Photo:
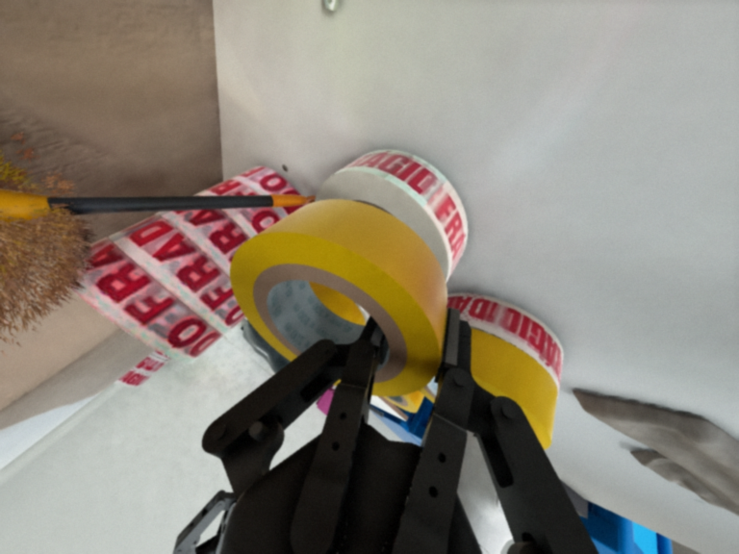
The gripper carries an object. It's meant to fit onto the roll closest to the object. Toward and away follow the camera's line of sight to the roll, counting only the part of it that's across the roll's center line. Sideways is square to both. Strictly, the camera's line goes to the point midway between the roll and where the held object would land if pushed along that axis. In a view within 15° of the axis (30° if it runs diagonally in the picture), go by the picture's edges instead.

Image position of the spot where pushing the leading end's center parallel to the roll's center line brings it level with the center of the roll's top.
[389, 248]
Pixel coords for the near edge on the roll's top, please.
[415, 199]
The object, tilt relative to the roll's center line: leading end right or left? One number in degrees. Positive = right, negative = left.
-6
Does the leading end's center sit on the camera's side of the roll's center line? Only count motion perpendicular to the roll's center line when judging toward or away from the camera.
Yes
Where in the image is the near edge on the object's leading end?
[409, 226]
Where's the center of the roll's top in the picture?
[372, 250]
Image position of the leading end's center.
[353, 288]
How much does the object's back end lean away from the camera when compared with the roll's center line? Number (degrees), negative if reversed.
-17
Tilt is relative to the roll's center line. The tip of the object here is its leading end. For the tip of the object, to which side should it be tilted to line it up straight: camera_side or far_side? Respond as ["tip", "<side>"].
["tip", "camera_side"]
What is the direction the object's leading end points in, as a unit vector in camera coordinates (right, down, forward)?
[0.35, -0.59, 0.73]
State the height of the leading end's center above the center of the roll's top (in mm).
50.3
